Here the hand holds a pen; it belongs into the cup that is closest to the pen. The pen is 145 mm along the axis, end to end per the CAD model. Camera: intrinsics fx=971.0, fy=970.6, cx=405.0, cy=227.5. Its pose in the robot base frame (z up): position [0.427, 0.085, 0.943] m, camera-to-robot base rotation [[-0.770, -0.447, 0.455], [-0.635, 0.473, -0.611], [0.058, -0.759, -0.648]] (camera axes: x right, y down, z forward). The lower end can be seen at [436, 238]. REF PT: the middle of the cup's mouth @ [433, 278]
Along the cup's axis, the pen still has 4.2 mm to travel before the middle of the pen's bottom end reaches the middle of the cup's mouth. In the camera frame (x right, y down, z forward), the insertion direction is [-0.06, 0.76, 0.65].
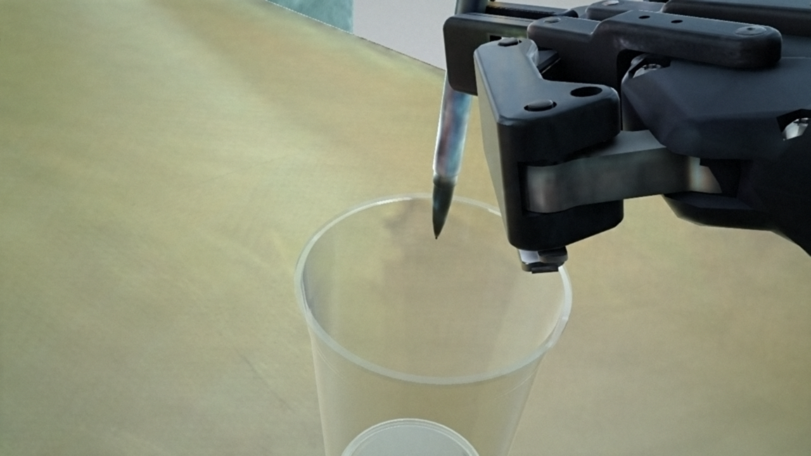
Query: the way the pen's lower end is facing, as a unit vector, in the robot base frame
[0.05, 0.00, -1.00]
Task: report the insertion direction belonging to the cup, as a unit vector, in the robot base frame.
[0.00, 0.00, -1.00]
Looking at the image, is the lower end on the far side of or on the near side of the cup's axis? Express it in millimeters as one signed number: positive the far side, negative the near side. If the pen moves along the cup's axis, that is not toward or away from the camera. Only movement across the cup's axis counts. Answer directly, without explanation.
15.3
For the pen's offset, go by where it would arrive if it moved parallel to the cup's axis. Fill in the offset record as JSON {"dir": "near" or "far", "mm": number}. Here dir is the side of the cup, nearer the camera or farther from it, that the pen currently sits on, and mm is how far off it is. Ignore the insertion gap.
{"dir": "far", "mm": 15.3}
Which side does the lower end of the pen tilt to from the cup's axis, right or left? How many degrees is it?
Left, 2°
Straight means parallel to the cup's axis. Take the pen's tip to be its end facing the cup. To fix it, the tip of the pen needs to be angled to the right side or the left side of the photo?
It needs to be angled to the right side.
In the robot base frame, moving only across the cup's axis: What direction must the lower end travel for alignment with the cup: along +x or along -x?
-x
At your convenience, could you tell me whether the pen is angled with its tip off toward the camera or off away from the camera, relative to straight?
Away
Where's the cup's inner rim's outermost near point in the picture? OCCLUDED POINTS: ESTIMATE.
[423, 377]
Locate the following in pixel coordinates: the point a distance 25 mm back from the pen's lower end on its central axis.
[445, 181]
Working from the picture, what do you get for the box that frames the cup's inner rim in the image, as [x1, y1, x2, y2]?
[303, 197, 562, 377]
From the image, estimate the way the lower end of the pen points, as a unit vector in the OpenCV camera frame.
[-0.09, 0.74, 0.67]
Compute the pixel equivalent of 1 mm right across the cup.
3.0
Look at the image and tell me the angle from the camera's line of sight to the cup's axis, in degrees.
47°
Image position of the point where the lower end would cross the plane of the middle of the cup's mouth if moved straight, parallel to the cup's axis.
[435, 247]
